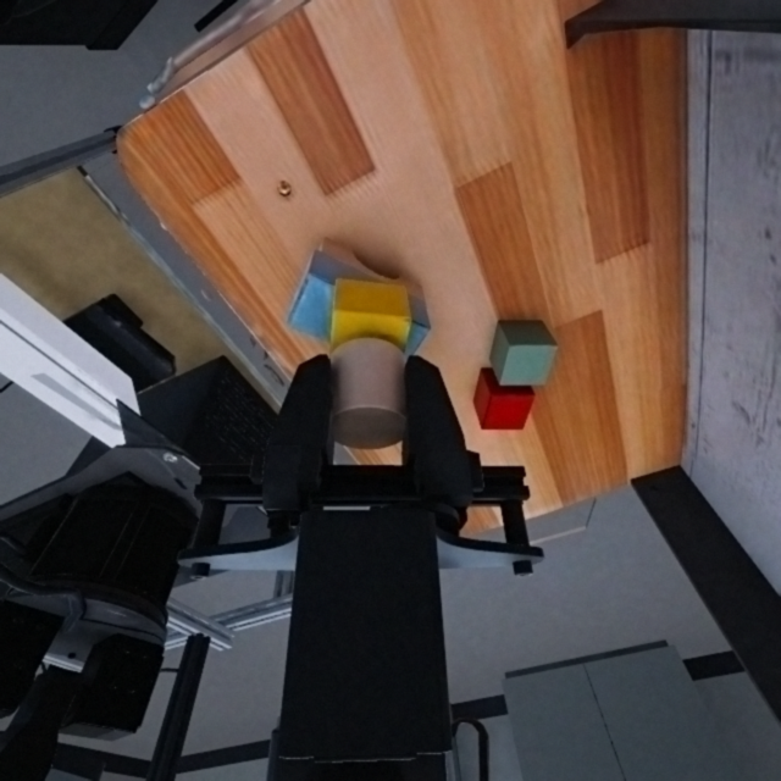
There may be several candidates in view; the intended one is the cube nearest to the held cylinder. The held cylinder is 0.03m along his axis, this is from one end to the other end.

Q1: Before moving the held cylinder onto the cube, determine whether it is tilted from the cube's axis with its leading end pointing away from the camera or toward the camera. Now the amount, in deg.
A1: Toward, 14°
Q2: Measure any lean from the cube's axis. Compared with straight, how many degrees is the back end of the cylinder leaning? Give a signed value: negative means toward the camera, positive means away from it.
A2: +14°
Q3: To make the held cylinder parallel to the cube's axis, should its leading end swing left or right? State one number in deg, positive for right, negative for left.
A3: -1
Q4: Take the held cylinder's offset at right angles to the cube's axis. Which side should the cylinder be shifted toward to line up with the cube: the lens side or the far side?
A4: the lens side
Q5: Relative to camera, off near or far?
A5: Far
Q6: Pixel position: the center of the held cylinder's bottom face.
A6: (367, 362)
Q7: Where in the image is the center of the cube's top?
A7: (368, 347)
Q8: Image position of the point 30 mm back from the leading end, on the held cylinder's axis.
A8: (367, 429)
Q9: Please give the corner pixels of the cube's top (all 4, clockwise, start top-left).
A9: (332, 310), (412, 319), (400, 379), (328, 373)
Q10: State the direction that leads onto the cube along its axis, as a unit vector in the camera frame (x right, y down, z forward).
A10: [-0.05, -0.64, 0.77]
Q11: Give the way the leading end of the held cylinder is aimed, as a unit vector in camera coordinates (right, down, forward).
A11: [-0.02, -0.81, 0.59]
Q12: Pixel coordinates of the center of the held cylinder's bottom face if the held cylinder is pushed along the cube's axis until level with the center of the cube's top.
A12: (367, 354)
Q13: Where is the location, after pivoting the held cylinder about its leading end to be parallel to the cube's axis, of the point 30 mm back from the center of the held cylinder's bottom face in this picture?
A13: (368, 415)
